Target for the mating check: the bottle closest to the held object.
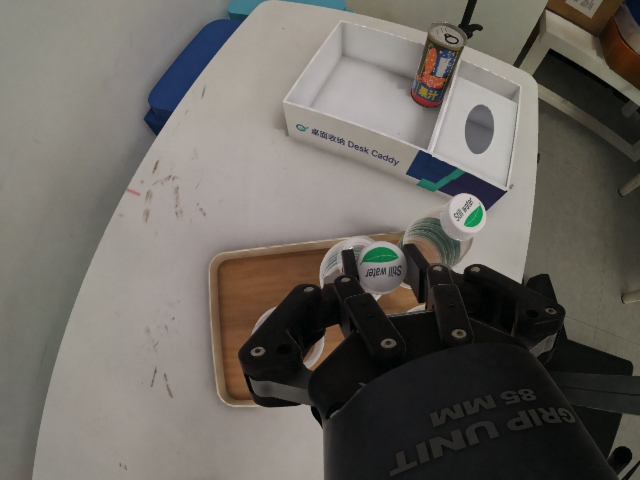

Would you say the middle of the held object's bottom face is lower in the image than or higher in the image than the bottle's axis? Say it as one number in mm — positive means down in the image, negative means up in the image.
11.7

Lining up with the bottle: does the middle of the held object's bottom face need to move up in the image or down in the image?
Up
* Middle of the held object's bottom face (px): x=379, y=270
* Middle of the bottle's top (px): x=361, y=253
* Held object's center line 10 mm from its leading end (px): x=380, y=267
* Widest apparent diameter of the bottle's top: 38 px
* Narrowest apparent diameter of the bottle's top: 37 px
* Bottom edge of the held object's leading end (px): x=379, y=295
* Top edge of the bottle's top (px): x=360, y=235
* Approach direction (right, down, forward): [0.03, 0.29, 0.96]

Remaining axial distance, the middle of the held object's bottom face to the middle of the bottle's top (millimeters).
Can't tell exactly from this far: about 0 to 16 mm. A closer look would help.
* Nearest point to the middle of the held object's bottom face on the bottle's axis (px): x=362, y=252
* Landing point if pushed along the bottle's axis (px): x=378, y=270
